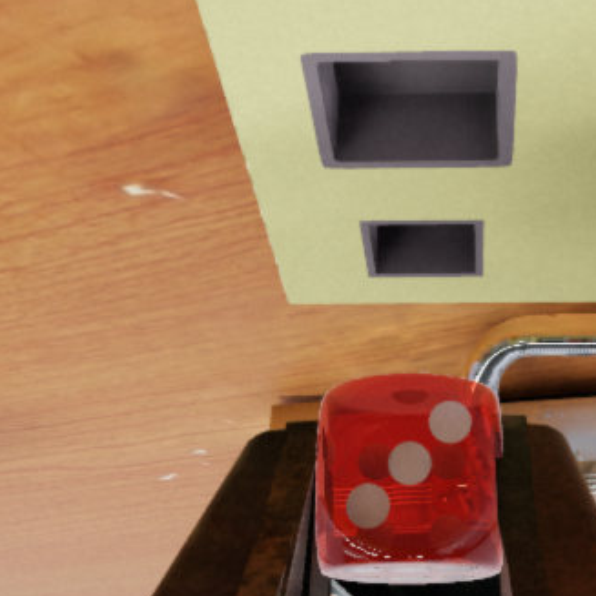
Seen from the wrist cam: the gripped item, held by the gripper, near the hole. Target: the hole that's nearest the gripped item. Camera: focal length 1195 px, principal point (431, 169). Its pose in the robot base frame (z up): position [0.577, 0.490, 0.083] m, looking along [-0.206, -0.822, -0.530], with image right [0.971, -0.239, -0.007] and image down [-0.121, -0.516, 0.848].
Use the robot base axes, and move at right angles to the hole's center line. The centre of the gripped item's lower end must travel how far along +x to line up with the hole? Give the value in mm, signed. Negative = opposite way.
-1
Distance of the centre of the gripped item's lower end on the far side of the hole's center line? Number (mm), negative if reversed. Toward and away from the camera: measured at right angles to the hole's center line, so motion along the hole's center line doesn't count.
-2
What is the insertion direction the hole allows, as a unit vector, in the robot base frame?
[0.00, 0.00, -1.00]
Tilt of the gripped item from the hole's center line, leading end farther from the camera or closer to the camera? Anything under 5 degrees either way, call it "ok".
Closer
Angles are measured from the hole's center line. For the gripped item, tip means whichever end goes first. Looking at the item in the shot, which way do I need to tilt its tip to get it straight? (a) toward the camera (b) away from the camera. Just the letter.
b
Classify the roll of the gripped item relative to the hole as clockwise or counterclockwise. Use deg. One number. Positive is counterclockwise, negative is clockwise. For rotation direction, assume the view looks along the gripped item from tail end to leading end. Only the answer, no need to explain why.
-2
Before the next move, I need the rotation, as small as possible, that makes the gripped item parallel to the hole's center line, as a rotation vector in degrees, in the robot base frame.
[-7, 1, 0]
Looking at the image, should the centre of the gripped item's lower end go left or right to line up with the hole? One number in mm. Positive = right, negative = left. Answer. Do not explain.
0
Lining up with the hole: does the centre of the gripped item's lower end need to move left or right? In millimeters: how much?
0 mm
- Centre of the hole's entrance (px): (412, 113)
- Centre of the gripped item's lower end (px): (410, 394)
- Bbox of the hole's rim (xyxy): [315, 59, 502, 161]
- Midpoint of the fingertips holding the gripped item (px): (412, 469)
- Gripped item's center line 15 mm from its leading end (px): (411, 564)
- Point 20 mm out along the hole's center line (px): (409, 279)
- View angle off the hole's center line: 55 degrees
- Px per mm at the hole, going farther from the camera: 5.3
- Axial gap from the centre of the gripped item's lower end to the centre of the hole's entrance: 33 mm
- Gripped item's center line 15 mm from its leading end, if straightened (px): (407, 560)
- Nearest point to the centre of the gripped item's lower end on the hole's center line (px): (407, 401)
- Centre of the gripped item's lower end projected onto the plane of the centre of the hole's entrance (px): (415, 103)
